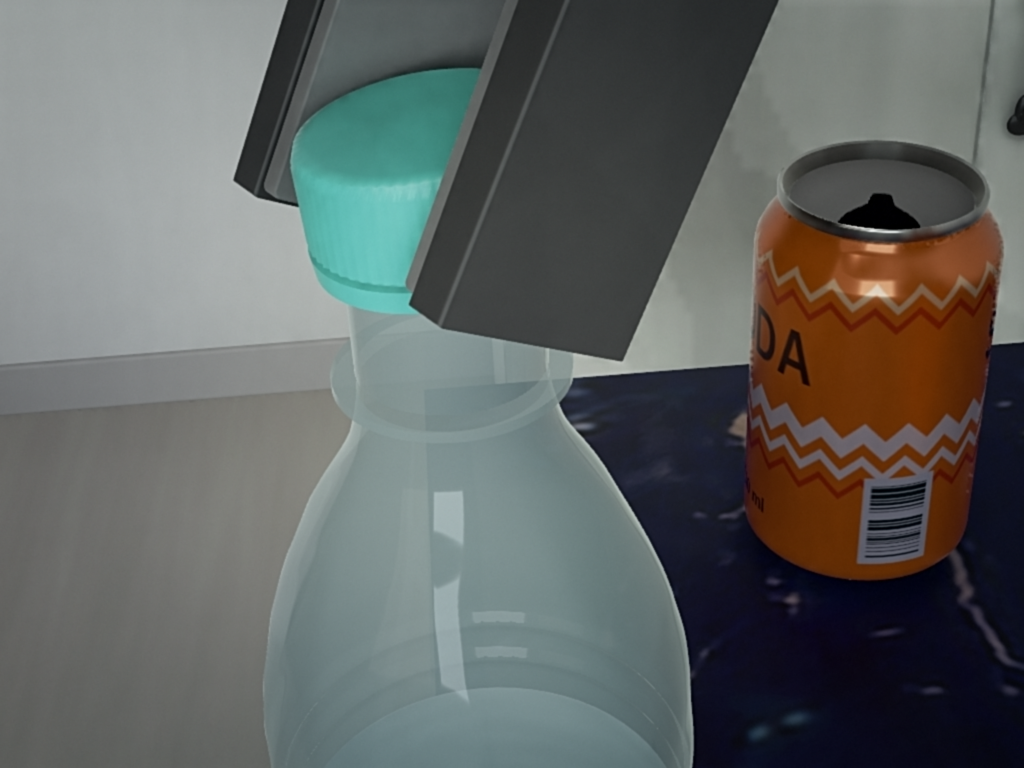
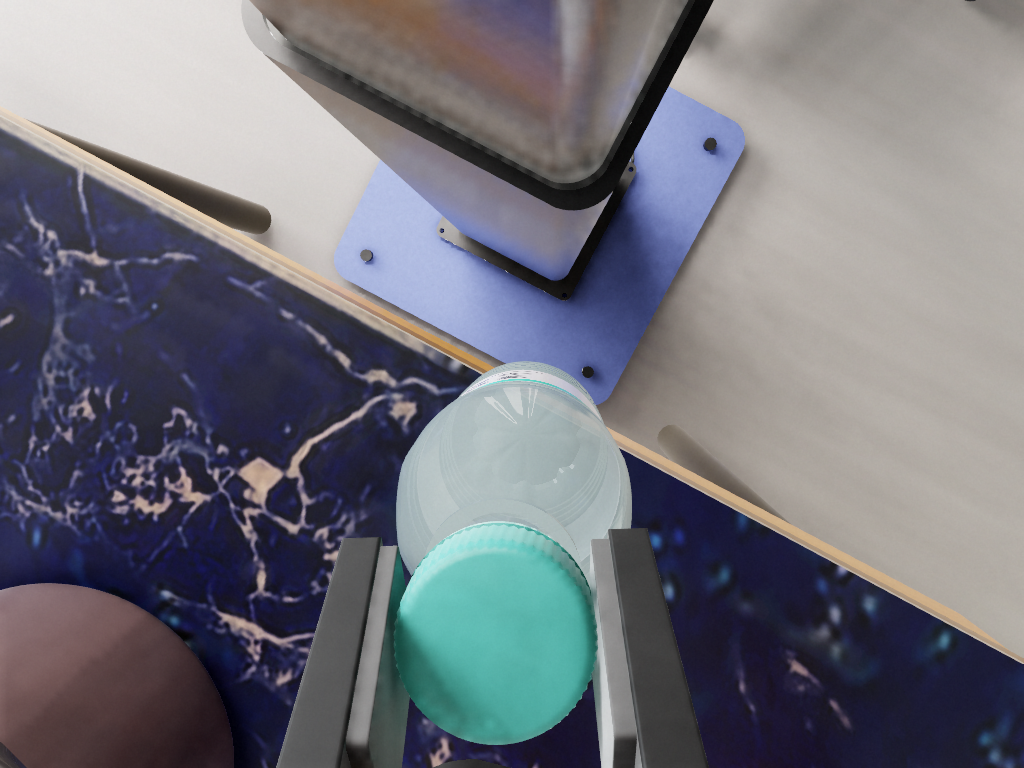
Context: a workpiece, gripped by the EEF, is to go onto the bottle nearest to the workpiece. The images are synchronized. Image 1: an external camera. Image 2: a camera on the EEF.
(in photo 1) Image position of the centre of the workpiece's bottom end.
(444,241)

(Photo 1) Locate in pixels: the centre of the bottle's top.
(451,360)

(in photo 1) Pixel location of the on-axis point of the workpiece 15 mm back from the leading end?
(422,134)

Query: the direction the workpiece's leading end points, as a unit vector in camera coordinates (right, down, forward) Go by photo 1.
[0.15, 0.81, 0.56]

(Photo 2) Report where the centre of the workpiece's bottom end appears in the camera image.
(498,615)

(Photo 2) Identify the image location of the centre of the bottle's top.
(501,579)

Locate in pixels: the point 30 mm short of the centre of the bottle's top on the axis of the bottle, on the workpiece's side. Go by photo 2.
(490,642)

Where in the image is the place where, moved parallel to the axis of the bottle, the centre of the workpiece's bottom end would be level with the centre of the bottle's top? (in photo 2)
(504,582)

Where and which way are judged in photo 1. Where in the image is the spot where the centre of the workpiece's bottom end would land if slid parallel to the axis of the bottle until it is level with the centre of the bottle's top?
(453,357)

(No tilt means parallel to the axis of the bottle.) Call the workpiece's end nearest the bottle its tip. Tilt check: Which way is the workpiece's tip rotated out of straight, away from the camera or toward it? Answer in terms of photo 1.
The tip is rotated 2° away from the camera.

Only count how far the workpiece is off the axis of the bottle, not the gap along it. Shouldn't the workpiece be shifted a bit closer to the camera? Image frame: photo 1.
Yes

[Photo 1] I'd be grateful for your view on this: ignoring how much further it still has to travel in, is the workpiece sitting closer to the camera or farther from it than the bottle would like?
farther

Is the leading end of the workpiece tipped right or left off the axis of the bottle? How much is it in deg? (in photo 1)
right, 6°

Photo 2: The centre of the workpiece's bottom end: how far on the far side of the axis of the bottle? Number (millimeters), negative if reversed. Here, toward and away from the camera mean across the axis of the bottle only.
0.5
